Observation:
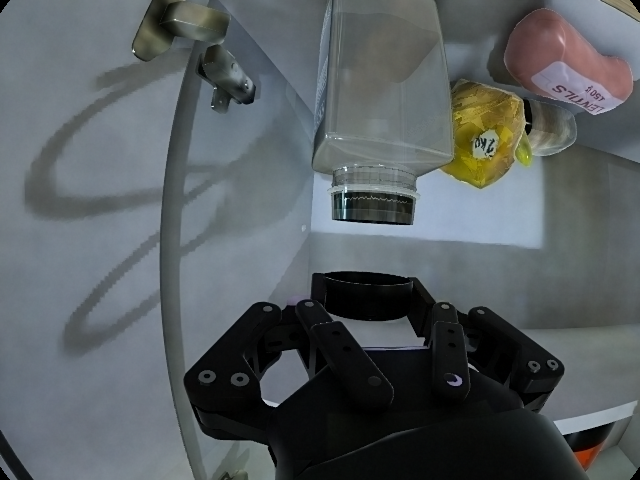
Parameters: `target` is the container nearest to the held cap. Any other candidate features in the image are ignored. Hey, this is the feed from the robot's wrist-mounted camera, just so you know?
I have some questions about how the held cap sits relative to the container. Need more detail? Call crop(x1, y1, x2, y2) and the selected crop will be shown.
crop(250, 170, 430, 350)
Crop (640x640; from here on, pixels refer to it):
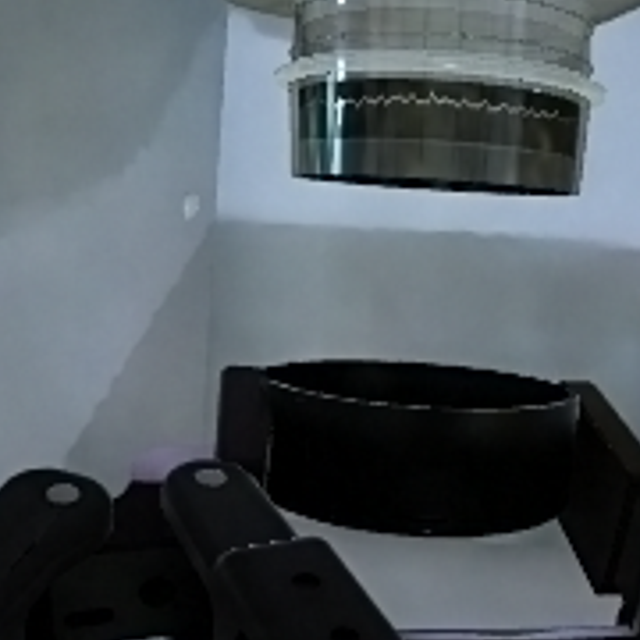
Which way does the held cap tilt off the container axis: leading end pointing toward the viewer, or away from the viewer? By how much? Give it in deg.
1° away
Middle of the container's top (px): (435, 185)
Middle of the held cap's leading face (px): (418, 381)
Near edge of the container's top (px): (435, 179)
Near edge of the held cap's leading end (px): (415, 408)
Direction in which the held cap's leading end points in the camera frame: [0.06, -1.00, -0.01]
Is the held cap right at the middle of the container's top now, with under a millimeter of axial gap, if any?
No
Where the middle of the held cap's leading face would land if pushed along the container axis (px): (432, 185)
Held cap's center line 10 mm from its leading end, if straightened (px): (413, 438)
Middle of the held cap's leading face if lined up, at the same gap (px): (421, 381)
